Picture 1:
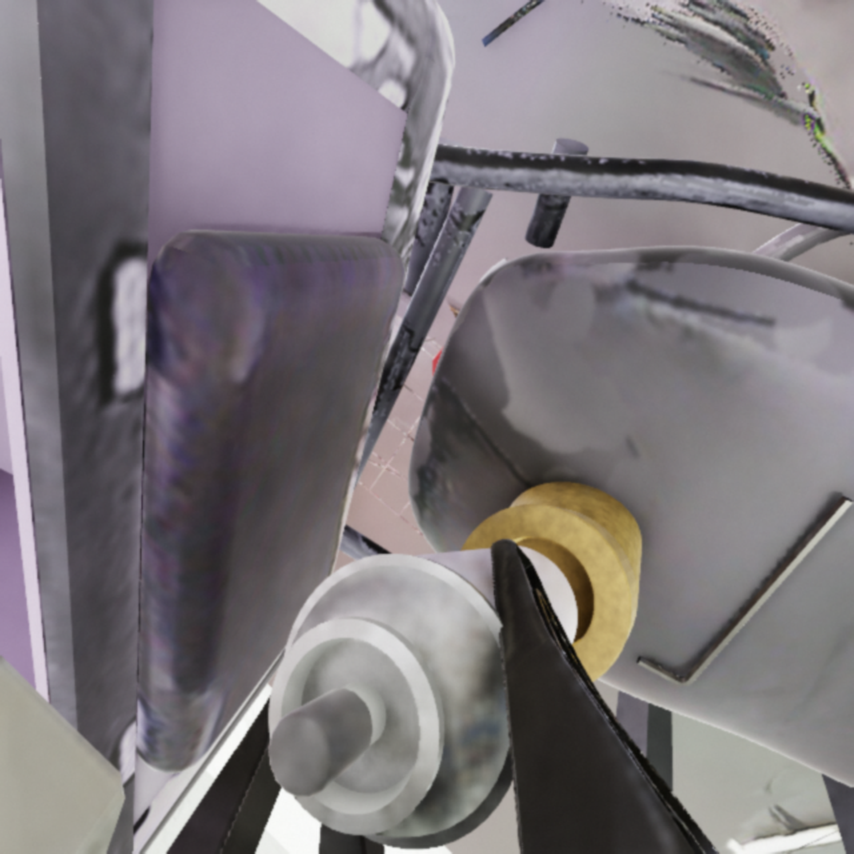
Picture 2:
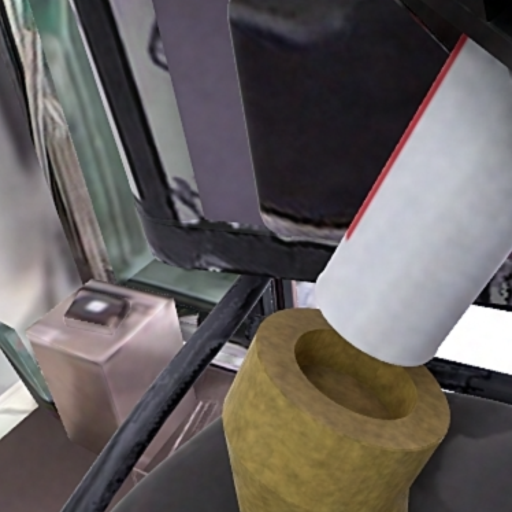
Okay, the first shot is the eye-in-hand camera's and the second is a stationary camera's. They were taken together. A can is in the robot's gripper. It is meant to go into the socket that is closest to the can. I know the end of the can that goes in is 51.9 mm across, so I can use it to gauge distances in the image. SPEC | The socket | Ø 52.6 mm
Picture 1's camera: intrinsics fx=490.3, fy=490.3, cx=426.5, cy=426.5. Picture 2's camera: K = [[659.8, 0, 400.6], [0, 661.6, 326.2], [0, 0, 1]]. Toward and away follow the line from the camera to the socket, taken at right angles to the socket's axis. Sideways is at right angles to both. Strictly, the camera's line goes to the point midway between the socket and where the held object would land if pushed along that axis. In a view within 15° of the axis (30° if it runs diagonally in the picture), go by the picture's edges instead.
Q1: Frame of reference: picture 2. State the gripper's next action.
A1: Swing the can's rear end 3.8° to the left and 4.1° away from the viewer, pivoting on its leading end. Move the can 4 mm to the right and 1 mm toward the viewer. Then slide it straight in.
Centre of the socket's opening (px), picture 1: (534, 595)
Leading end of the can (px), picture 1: (513, 608)
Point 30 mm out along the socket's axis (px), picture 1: (515, 603)
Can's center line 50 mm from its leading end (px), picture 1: (482, 629)
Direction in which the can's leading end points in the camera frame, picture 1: [0.36, 0.20, 0.91]
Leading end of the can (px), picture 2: (376, 316)
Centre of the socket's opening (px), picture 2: (357, 371)
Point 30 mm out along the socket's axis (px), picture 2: (393, 310)
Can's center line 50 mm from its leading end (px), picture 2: (448, 208)
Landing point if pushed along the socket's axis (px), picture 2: (349, 365)
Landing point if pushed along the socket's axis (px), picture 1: (528, 601)
